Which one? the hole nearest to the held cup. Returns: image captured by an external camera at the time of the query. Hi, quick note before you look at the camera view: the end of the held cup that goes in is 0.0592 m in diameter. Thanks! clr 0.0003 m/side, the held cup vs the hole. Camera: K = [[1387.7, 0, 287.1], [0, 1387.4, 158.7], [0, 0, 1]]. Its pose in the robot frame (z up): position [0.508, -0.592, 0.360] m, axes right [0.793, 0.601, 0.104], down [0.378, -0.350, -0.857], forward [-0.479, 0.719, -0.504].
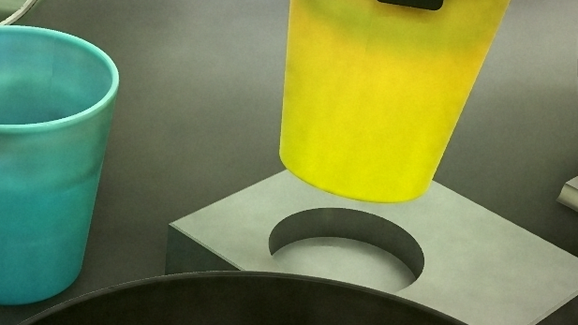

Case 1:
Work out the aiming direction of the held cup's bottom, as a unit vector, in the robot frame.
[0.01, -0.17, -0.99]
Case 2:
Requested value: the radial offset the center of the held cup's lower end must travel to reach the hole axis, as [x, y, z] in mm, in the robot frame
[0.4, 3.1, 0.0]
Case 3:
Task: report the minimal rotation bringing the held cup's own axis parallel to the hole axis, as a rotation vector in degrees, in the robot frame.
[10, 0, 0]
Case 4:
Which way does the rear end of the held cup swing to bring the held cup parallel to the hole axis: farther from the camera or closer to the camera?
Closer
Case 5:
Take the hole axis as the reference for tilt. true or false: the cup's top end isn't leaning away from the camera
false
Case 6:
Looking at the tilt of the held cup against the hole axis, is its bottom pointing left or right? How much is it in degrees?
Left, 4°
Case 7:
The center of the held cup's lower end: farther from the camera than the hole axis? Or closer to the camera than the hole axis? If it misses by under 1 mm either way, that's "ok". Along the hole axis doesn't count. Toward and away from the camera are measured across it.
Closer
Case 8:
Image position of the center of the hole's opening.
[346, 250]
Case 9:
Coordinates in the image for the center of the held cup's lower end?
[353, 171]
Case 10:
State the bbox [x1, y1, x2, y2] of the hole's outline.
[268, 207, 424, 297]
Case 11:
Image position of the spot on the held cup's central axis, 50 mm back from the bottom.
[383, 42]
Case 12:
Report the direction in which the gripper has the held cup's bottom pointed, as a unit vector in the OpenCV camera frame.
[-0.20, 0.91, 0.37]
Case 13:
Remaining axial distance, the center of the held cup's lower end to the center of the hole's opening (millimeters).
35.9 mm
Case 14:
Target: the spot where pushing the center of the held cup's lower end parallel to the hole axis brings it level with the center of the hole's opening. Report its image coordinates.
[340, 252]
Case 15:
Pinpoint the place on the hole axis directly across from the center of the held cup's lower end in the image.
[358, 169]
